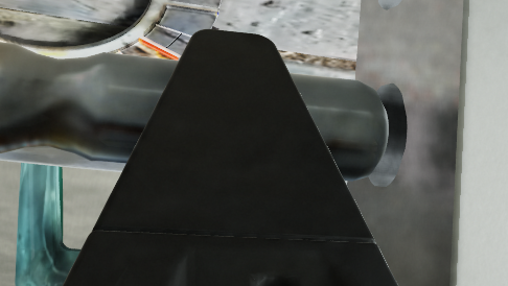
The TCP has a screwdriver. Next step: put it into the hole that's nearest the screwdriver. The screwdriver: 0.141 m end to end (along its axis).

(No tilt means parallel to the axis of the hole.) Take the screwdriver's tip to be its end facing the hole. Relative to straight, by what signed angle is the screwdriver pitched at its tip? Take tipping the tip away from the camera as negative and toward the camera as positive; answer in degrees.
+1.5°
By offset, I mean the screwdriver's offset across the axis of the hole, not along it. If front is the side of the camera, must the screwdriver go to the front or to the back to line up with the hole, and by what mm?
To the back, 4 mm.
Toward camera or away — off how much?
4 mm toward the camera.
